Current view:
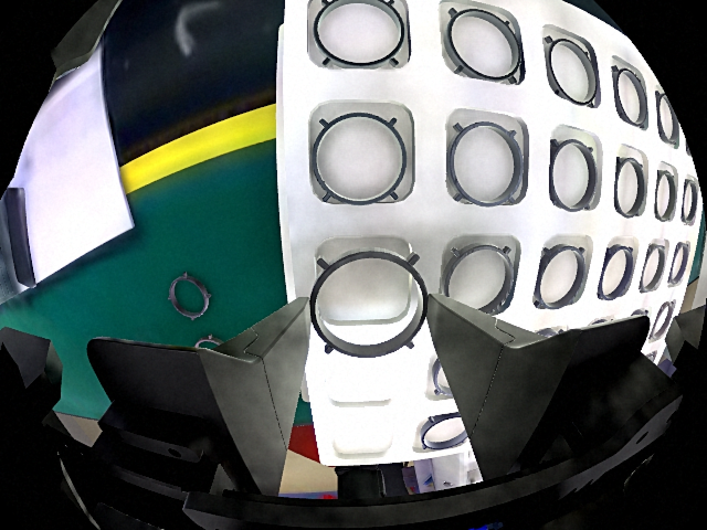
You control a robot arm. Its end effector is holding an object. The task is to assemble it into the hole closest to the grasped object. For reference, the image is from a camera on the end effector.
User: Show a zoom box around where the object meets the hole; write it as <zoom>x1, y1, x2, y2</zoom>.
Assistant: <zoom>220, 130, 490, 400</zoom>
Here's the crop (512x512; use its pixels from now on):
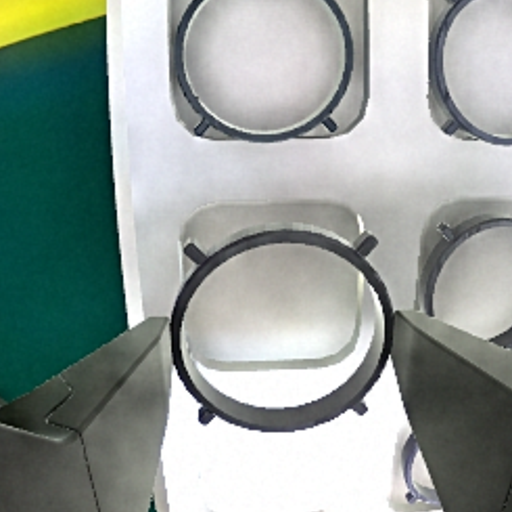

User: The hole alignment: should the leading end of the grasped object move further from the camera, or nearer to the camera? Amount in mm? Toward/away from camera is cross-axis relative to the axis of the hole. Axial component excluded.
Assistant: Further, 8 mm

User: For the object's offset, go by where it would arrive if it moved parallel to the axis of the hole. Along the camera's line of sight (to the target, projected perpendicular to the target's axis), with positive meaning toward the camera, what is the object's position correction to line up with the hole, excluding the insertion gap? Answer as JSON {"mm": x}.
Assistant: {"mm": -8}
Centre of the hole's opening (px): [273, 290]
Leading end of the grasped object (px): [280, 326]
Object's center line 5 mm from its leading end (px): [283, 336]
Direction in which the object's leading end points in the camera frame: [-0.05, -0.31, 0.95]
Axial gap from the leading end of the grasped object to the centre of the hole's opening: 39 mm
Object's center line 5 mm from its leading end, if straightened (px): [283, 337]
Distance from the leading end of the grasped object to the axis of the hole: 8 mm
